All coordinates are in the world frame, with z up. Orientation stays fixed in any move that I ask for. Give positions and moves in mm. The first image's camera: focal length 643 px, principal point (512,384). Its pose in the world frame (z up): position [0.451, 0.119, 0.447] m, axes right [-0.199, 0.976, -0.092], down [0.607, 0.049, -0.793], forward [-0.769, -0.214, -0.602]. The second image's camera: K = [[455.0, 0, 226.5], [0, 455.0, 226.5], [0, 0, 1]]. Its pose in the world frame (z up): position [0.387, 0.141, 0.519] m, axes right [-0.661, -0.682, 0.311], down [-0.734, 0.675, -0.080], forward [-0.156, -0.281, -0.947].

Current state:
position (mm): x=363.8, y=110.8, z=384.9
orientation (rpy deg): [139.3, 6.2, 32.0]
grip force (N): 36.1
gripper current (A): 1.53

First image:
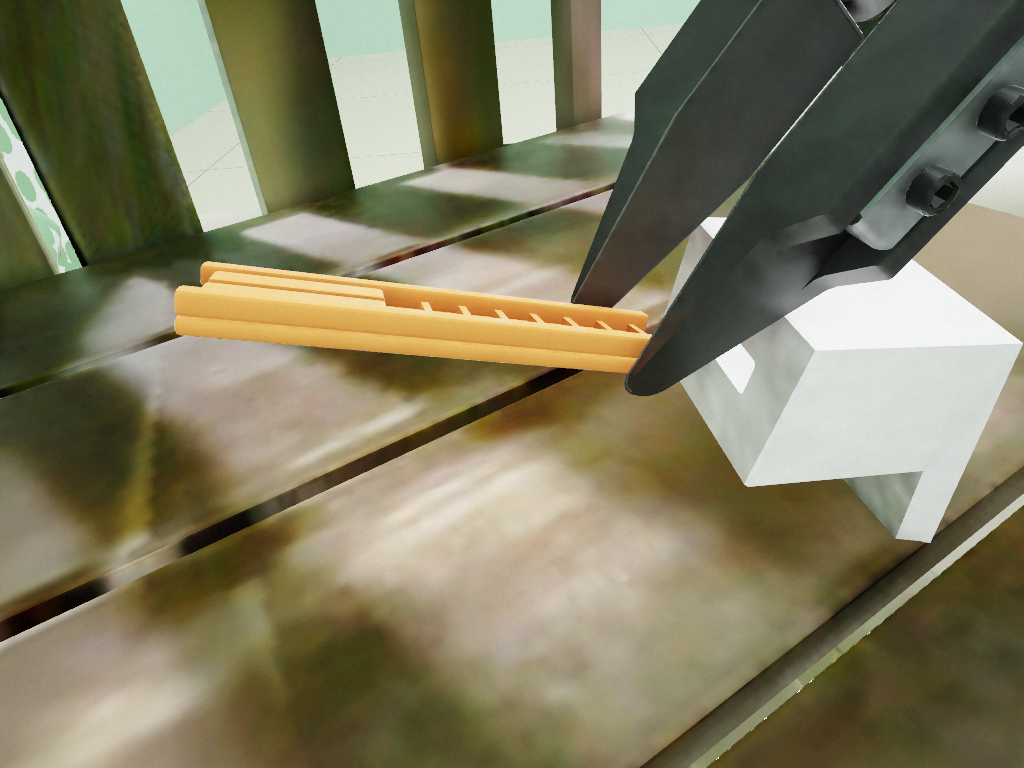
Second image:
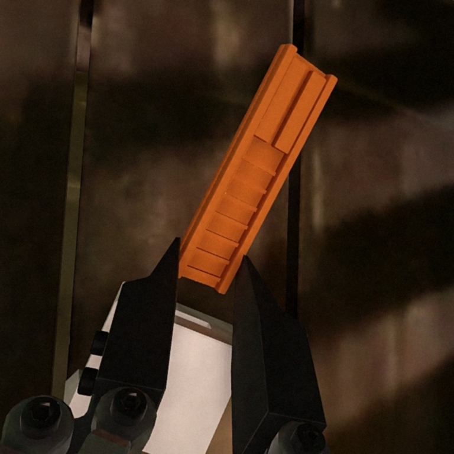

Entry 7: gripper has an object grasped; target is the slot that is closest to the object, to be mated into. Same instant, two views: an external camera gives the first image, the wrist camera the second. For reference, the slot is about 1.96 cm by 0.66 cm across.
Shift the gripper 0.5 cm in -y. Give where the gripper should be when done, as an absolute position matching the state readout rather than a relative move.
x=363.8, y=105.8, z=384.9
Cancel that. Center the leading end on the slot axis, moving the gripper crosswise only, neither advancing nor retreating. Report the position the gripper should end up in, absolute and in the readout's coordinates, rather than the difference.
x=364.1, y=110.9, z=384.7
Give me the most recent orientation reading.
[139.3, 6.2, 32.0]
